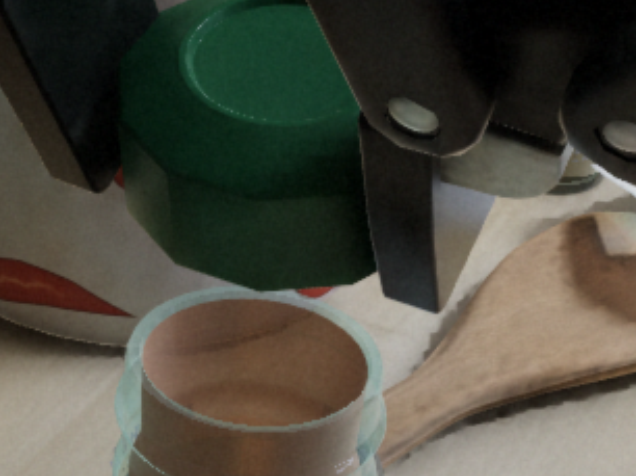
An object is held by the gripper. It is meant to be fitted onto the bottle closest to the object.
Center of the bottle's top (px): (256, 354)
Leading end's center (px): (289, 171)
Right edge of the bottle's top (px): (385, 366)
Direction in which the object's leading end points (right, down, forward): [-0.01, 0.59, 0.80]
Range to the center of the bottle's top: 18.2 cm
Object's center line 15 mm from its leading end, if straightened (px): (301, 56)
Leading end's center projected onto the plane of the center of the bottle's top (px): (272, 347)

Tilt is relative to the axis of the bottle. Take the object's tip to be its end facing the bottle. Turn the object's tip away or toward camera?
toward

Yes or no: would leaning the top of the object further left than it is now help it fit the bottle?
no

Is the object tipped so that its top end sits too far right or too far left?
left

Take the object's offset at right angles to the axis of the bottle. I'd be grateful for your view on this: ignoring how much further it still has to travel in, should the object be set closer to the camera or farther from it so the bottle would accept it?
closer

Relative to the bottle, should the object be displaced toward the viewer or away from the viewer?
Toward the viewer

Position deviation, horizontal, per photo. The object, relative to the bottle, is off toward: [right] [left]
Right

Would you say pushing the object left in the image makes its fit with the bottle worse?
No
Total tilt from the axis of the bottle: 16 degrees
